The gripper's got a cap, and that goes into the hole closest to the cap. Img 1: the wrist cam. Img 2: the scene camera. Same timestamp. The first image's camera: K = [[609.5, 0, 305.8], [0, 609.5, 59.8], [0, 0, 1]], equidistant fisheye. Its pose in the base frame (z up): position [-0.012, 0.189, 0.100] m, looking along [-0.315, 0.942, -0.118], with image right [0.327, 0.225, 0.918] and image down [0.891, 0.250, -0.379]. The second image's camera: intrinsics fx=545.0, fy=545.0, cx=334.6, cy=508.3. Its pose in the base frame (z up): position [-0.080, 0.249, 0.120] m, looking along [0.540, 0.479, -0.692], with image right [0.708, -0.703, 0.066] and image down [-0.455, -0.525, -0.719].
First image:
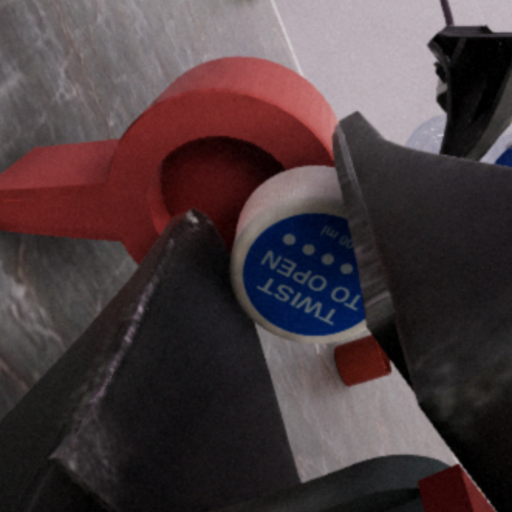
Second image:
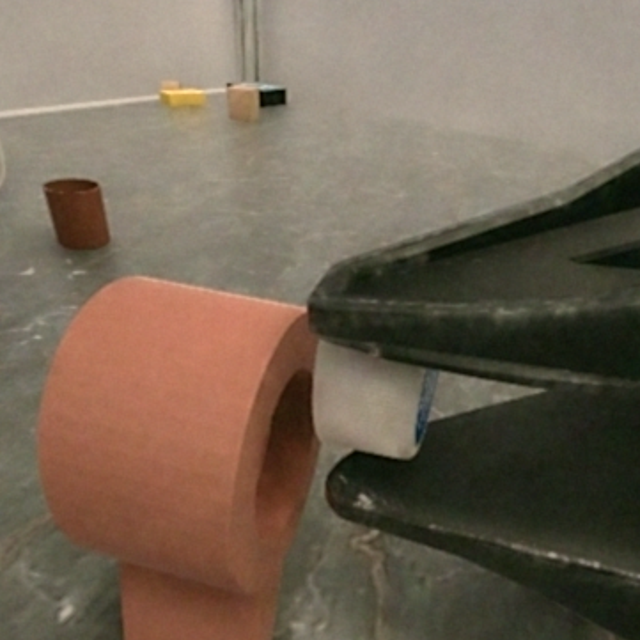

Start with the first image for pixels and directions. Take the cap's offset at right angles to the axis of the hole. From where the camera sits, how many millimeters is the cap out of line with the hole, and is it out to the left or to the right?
19.2 mm, to the right
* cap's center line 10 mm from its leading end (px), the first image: (315, 262)

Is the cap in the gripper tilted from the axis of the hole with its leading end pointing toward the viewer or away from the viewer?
away

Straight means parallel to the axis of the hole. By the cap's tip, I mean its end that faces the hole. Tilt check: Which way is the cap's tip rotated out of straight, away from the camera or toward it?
The tip is rotated 3° away from the camera.
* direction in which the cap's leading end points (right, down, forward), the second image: [-0.95, -0.24, 0.21]
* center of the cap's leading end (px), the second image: (343, 355)
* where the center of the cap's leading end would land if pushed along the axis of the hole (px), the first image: (316, 224)
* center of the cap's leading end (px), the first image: (315, 238)
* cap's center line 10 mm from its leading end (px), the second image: (400, 365)
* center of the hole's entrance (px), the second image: (288, 457)
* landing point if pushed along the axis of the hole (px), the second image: (309, 348)
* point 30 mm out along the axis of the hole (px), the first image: (193, 289)
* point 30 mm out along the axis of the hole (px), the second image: (454, 496)
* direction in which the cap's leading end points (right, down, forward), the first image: [0.02, -0.16, 0.99]
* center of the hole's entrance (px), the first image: (223, 208)
